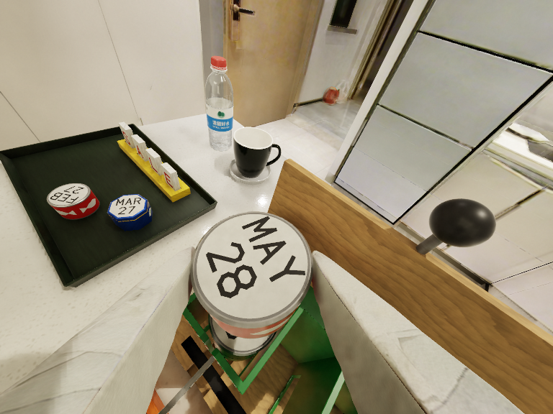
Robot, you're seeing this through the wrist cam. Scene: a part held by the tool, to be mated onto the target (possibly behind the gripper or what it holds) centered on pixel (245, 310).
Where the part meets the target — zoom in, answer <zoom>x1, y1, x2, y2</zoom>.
<zoom>140, 210, 340, 410</zoom>
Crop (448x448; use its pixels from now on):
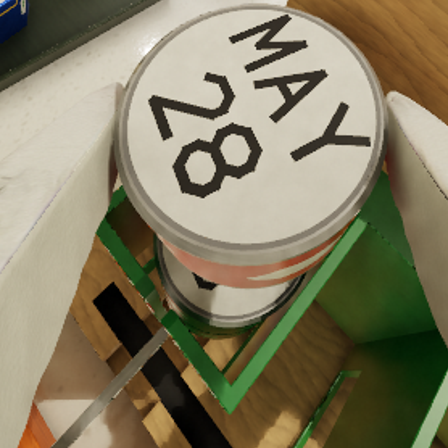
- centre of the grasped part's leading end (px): (256, 166)

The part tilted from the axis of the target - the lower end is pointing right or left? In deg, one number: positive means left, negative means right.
-6

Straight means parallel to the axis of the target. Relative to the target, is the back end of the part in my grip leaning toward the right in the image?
No

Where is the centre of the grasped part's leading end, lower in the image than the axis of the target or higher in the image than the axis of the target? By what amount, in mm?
3.7 mm higher

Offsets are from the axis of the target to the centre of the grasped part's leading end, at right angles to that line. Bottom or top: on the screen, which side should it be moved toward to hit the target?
bottom
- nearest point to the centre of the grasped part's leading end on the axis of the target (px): (250, 180)
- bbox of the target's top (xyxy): [154, 148, 314, 324]
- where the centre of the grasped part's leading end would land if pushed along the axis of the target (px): (242, 214)
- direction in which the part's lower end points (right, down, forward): [-0.08, 0.64, 0.76]
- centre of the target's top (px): (237, 226)
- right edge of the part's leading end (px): (358, 169)

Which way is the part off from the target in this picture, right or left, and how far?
Right, 1.2 mm

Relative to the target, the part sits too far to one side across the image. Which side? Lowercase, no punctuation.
right

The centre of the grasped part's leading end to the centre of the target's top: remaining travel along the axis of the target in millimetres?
Can't tell exactly from nearly end-on: roughly 32 to 50 mm. A look from the side would settle it.
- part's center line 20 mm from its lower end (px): (256, 136)
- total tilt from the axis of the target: 6°
